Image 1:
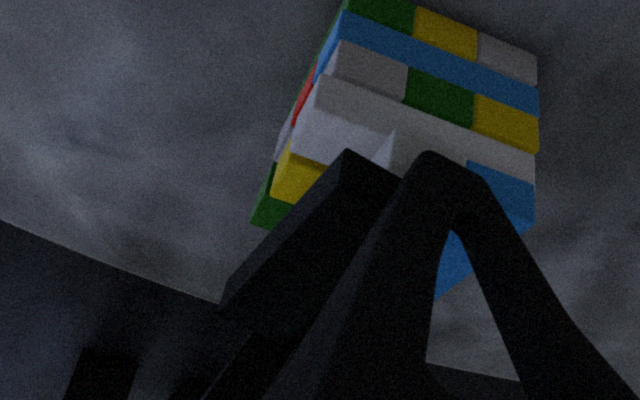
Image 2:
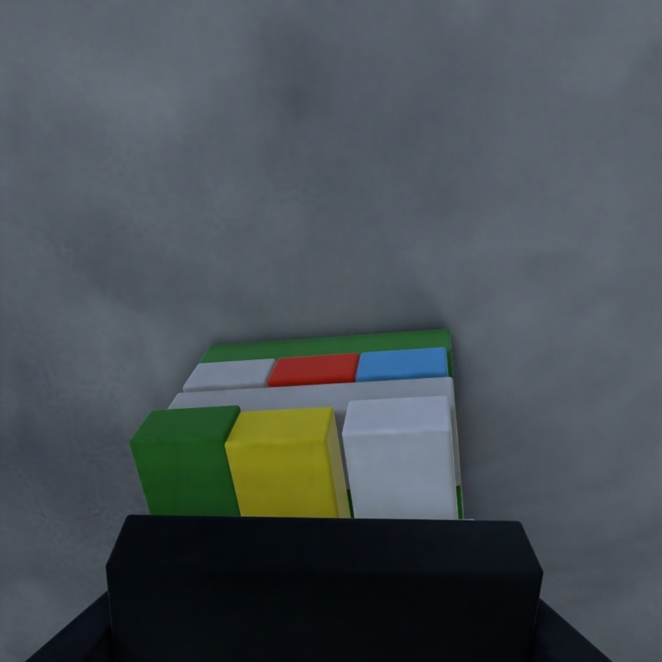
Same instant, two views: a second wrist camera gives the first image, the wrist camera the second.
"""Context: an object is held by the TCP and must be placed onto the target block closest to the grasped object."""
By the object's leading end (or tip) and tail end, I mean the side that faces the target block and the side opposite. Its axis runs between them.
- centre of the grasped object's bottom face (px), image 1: [313, 238]
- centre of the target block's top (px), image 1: [309, 190]
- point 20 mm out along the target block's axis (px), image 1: [292, 264]
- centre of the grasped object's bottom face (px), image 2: [323, 567]
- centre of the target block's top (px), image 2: [282, 482]
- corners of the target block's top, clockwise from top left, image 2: [221, 442], [327, 437], [340, 521], [240, 524]
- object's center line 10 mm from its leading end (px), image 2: [324, 622]
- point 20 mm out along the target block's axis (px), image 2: [252, 573]
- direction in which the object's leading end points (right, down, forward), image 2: [-0.02, -0.35, 0.94]
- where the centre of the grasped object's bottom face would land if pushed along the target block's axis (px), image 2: [339, 486]
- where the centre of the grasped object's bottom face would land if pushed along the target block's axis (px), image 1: [326, 170]

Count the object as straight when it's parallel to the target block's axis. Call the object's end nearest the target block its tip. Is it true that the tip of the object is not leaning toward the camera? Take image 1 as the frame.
Yes

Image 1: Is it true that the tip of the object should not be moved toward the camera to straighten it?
No

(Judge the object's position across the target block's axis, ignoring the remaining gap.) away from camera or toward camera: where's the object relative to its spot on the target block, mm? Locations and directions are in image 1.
toward camera, 9 mm

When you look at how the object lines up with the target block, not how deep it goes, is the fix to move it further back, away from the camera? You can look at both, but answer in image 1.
Yes

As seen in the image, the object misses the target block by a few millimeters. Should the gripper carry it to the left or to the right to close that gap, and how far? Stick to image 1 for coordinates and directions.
To the left, 3 mm

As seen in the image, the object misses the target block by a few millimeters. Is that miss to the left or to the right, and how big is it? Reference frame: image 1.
To the right, 3 mm

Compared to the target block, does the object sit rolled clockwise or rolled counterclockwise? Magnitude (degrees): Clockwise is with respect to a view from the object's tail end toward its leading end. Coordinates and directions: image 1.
9.6 degrees clockwise

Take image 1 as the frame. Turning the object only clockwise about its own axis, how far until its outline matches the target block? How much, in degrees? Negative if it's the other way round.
-9.6

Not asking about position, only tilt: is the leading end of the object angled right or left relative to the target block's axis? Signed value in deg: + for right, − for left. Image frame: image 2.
-7.6

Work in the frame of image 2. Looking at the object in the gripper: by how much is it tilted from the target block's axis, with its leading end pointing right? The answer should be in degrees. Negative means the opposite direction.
-7.6
